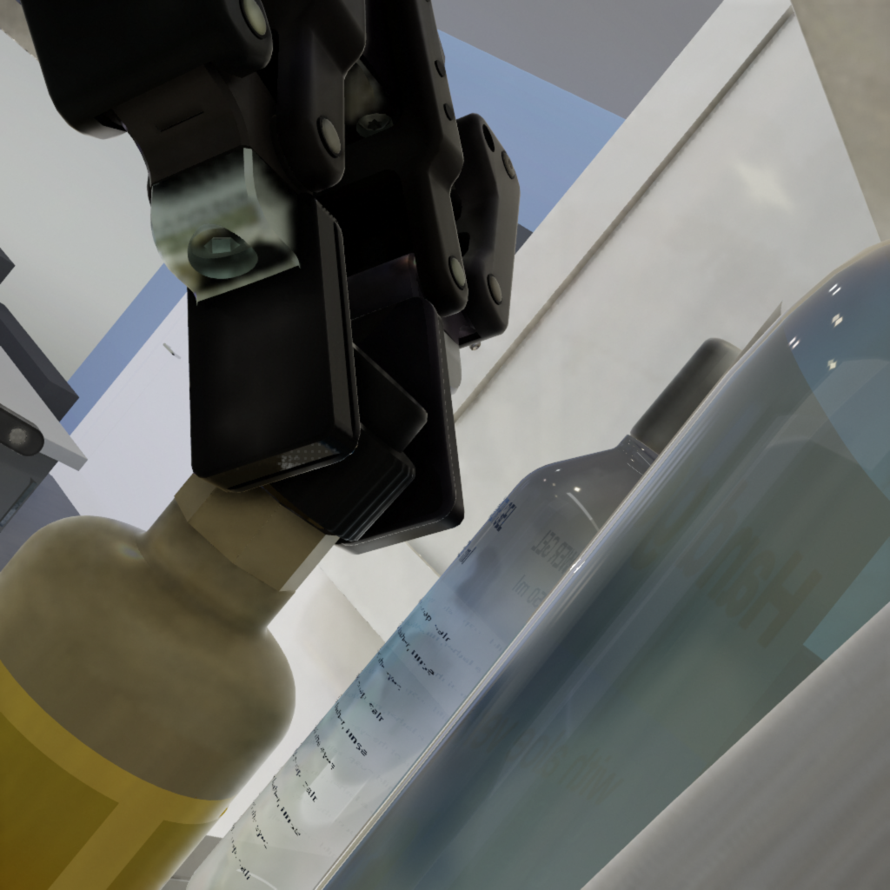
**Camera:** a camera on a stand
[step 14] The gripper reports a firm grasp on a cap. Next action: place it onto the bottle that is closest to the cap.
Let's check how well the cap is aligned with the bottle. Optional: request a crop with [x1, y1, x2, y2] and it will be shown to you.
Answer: [190, 310, 480, 600]
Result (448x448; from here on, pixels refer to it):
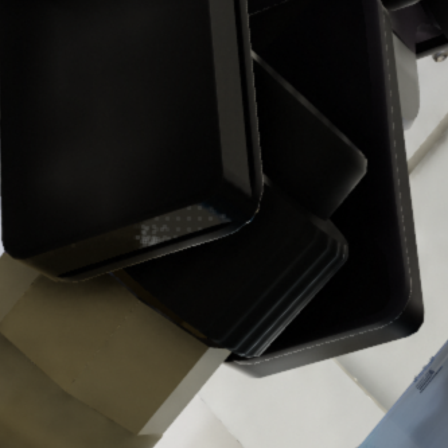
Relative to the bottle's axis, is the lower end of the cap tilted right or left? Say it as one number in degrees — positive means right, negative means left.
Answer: -3
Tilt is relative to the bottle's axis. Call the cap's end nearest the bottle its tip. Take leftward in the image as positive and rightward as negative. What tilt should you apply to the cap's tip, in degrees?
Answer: -3°
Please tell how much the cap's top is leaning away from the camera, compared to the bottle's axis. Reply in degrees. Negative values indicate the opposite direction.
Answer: -1
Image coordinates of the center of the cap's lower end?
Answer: (147, 259)
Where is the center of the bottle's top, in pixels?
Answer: (140, 276)
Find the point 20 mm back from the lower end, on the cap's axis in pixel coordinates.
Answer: (293, 100)
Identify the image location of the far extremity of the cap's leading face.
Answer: (161, 243)
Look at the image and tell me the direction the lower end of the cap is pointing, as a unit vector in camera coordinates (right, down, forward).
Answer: [-0.68, 0.73, 0.04]
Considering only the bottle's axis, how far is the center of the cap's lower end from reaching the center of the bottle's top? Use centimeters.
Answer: 0.18 cm
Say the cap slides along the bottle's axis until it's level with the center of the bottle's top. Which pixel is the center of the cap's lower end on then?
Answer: (135, 273)
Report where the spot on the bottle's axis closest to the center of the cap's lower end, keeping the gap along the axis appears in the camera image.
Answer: (152, 262)
